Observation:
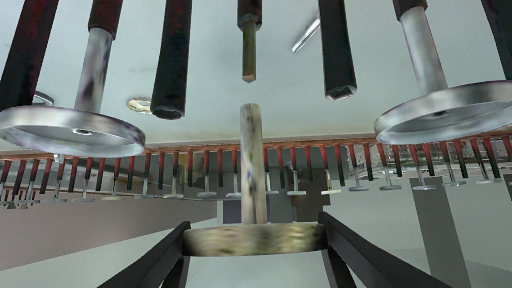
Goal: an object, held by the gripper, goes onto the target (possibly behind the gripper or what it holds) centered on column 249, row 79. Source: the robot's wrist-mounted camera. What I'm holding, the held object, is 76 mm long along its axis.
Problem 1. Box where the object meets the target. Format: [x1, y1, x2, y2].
[190, 60, 290, 160]
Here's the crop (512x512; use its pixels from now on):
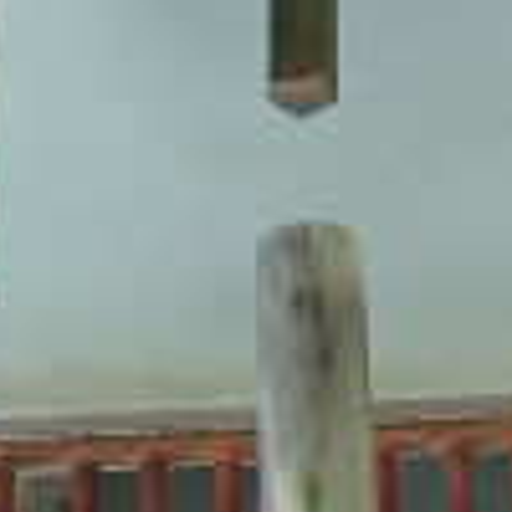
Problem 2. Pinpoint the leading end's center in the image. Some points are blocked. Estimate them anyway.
(309, 250)
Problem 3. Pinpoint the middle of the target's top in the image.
(303, 100)
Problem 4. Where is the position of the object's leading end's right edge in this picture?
(362, 249)
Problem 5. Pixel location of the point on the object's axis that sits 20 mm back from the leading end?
(315, 406)
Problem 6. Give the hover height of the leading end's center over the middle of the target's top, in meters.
0.0154
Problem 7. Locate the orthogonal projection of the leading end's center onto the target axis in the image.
(307, 222)
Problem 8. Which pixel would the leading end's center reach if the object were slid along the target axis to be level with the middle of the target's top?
(305, 134)
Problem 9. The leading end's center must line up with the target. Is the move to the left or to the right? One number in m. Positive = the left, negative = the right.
0.0001
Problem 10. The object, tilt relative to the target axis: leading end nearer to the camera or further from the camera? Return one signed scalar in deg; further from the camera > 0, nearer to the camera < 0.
7
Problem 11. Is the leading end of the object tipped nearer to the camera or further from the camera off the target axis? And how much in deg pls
7 deg further
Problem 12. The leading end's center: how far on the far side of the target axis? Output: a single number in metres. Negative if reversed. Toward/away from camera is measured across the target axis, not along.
0.0074
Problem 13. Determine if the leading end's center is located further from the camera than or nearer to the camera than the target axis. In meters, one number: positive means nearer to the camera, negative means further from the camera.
-0.0074
